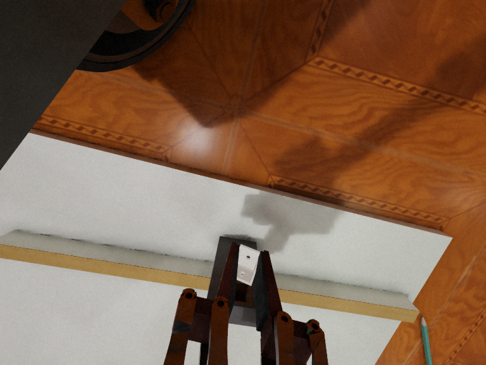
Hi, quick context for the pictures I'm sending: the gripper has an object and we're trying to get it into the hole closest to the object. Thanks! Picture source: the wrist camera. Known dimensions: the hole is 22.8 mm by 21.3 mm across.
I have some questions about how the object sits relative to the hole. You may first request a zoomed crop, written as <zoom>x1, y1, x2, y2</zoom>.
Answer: <zoom>190, 230, 290, 330</zoom>
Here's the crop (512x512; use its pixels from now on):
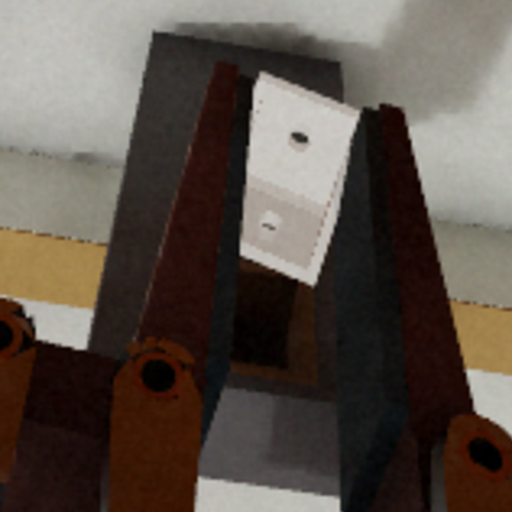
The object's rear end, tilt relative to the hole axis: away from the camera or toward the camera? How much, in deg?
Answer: 0°
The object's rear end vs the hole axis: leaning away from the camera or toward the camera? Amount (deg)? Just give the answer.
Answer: 0°
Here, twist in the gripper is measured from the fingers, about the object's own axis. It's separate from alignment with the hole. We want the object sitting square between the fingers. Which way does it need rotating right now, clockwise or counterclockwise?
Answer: It needs rotating counterclockwise, by 12°.
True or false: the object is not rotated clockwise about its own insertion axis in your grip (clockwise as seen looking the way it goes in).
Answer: False
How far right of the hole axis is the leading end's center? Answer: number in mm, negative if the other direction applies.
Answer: 2
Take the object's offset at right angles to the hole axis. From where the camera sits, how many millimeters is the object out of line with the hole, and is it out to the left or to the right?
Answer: 2 mm, to the right
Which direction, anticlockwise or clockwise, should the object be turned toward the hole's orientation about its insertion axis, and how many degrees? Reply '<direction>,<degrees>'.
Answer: anticlockwise,14
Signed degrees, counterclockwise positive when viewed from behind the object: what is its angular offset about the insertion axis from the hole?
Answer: -14
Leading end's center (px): (269, 224)
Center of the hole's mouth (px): (240, 313)
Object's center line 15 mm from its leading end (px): (292, 156)
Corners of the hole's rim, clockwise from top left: (184, 261), (299, 279), (302, 371), (173, 352)
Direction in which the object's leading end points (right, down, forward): [-0.27, 0.92, 0.29]
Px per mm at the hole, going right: 5.4
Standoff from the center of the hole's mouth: 21 mm
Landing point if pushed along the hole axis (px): (248, 317)
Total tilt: 5°
